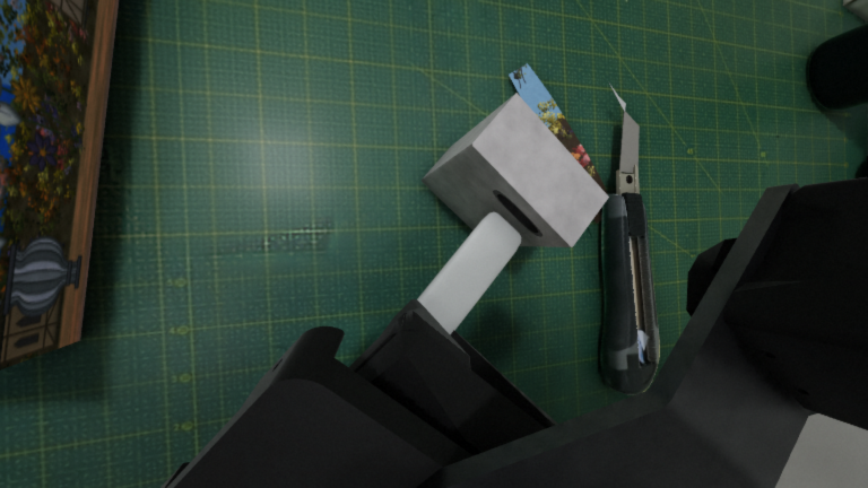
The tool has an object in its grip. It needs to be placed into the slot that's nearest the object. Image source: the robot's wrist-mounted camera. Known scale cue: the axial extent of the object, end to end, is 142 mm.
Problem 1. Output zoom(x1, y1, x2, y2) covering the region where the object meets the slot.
zoom(420, 160, 600, 340)
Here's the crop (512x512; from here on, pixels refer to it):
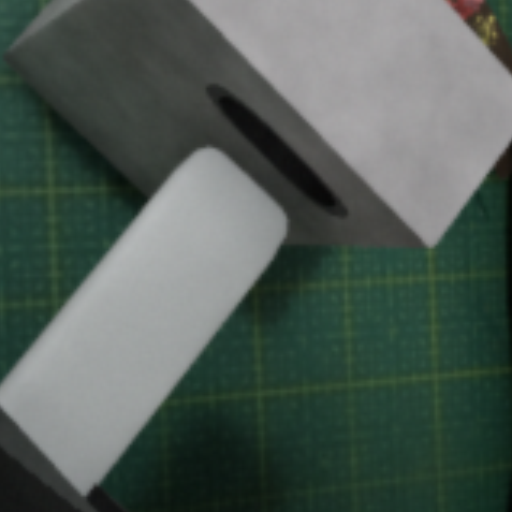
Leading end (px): [252, 180]
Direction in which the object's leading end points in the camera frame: [0.63, -0.77, 0.12]
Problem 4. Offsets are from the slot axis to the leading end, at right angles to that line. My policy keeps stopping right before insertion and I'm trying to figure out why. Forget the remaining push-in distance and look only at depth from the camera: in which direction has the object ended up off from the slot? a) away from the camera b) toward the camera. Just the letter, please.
a
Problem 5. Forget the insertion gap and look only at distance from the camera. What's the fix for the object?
Move it toward the camera.
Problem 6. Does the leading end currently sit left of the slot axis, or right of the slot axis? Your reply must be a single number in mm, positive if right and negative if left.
-1
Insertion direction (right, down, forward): [0.63, -0.76, 0.19]
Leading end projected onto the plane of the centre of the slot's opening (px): [264, 164]
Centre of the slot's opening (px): [277, 152]
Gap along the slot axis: 4 mm
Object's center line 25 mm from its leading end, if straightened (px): [164, 291]
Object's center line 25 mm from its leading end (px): [162, 292]
